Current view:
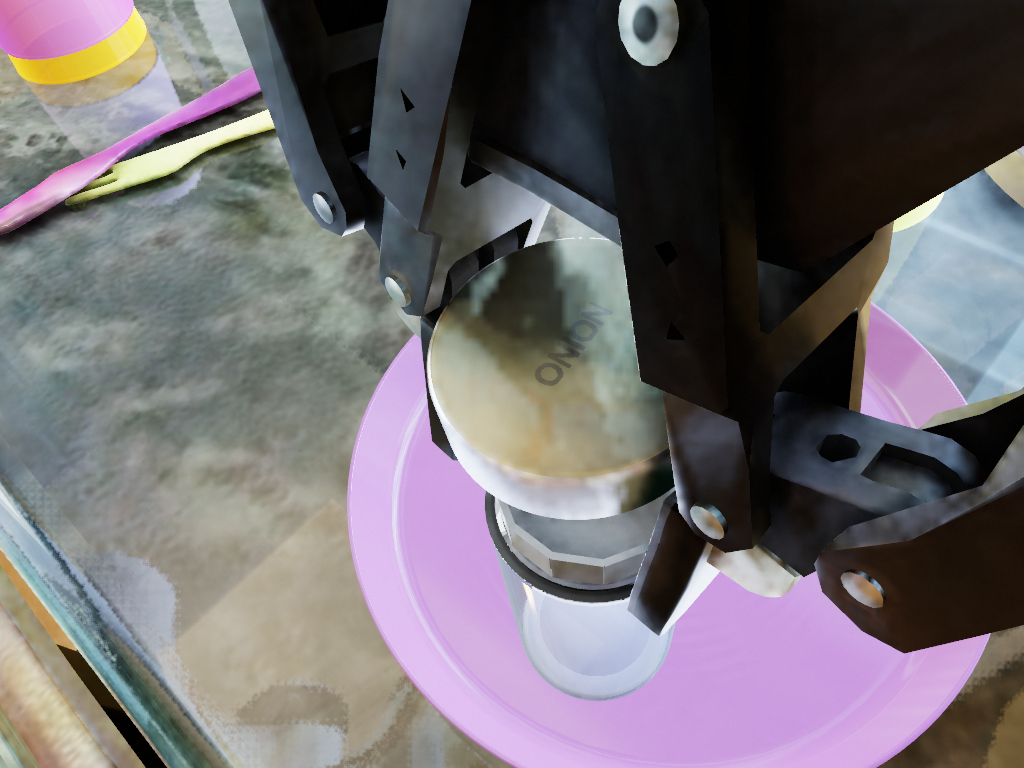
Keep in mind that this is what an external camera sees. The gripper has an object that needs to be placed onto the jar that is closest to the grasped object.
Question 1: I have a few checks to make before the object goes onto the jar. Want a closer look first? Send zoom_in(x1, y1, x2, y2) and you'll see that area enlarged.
zoom_in(410, 210, 910, 710)
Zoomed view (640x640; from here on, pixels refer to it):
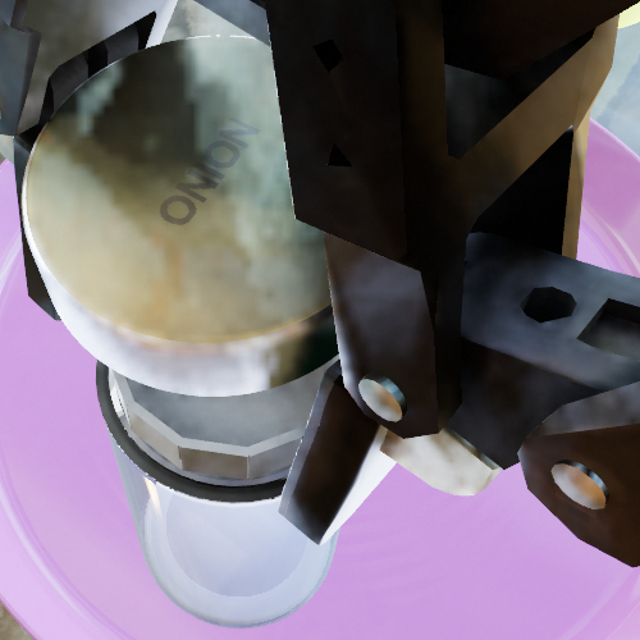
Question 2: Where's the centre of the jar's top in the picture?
(230, 336)
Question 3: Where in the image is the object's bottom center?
(215, 232)
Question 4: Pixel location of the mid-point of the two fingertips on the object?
(207, 379)
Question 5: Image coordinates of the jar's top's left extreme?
(105, 339)
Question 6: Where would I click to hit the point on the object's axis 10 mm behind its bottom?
(209, 186)
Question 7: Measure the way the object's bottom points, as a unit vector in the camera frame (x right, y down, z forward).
[0.13, 0.54, 0.83]
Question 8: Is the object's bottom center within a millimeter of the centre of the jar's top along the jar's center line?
no
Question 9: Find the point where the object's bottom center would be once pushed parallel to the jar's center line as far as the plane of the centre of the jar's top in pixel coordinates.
(220, 345)
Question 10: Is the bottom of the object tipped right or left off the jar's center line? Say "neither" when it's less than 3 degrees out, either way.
neither
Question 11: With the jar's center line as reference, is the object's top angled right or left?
left
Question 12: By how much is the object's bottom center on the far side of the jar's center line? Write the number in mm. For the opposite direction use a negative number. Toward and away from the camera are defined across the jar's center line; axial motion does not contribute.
-1.5
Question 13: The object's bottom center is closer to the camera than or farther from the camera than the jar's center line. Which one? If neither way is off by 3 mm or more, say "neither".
neither
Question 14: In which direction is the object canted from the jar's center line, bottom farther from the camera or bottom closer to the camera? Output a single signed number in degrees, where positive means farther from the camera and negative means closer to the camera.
2
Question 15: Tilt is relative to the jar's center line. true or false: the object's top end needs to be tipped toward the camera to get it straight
false
